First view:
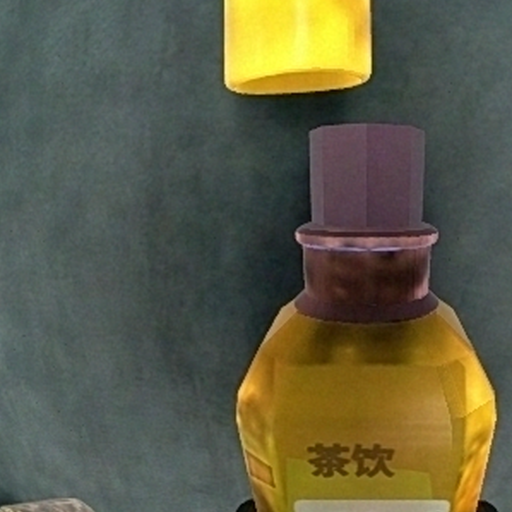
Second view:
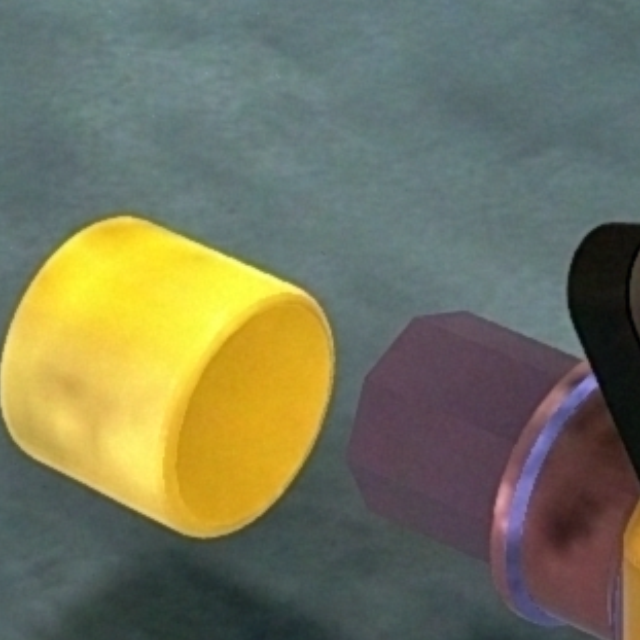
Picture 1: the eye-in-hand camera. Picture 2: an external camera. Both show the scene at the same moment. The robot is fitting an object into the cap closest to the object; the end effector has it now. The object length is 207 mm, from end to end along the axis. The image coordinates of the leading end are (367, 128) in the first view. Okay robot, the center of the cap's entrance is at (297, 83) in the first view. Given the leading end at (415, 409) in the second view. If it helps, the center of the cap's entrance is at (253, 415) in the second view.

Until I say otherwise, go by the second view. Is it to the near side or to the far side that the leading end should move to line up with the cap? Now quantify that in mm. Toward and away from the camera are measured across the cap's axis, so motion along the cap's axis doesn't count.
near side, 11.6 mm

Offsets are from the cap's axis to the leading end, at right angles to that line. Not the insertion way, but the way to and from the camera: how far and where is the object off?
11.6 mm too far from the camera
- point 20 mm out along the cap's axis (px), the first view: (300, 167)
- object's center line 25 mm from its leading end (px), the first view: (366, 234)
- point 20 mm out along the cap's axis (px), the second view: (394, 483)
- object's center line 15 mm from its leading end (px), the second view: (522, 457)
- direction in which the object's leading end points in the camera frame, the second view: [-0.80, -0.35, 0.49]
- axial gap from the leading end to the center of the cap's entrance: 11.3 mm
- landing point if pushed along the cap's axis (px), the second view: (336, 372)
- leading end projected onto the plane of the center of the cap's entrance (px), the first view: (367, 81)

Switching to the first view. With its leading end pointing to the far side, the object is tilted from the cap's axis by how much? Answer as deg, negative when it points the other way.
1

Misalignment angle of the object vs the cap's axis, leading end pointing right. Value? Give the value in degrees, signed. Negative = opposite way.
0
